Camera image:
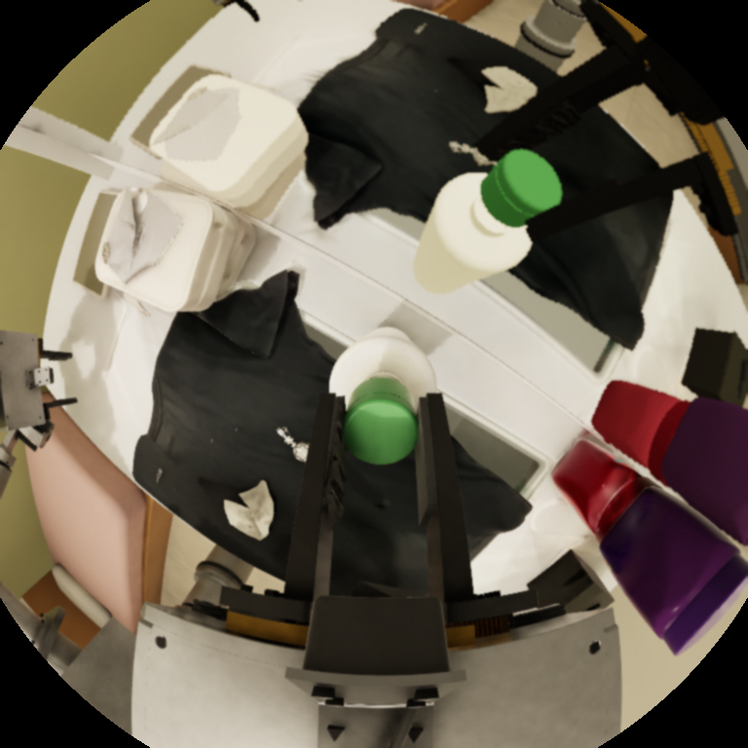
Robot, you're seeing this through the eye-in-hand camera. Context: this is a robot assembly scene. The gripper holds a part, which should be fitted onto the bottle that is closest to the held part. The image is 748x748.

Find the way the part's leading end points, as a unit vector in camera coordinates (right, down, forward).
[0.03, -0.35, 0.93]
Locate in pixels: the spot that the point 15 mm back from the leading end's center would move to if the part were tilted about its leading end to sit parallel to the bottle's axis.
(380, 417)
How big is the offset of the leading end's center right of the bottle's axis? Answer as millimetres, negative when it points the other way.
-0.4
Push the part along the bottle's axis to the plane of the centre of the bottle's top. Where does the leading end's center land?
(382, 397)
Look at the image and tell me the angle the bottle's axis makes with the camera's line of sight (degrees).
15
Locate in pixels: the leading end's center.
(381, 407)
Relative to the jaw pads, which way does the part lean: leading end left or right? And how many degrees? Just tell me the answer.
0 deg
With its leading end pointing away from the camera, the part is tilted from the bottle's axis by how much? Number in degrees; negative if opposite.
-10
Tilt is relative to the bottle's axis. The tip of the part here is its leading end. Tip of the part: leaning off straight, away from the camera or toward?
Toward
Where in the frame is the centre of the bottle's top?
(382, 397)
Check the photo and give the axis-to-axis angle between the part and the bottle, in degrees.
10
